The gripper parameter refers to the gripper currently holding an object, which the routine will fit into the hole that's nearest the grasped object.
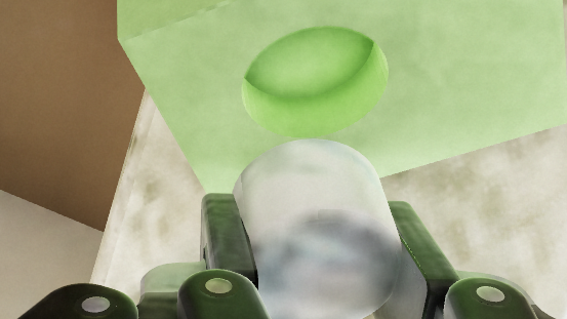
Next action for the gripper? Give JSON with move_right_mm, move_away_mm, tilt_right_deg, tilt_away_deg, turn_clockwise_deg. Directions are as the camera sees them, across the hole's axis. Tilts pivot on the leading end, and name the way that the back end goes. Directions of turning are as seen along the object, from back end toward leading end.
{"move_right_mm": 7.4, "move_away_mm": -4.5, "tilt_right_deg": 0, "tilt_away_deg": 12, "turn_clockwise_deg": 0}
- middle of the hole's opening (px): (314, 85)
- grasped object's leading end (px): (305, 201)
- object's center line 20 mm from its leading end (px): (320, 268)
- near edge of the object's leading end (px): (290, 141)
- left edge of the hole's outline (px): (243, 102)
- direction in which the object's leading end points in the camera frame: [-0.02, -0.59, 0.81]
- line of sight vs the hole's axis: 43°
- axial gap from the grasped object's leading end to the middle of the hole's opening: 28 mm
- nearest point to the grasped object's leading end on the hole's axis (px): (338, 179)
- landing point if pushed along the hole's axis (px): (285, 107)
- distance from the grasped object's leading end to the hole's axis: 9 mm
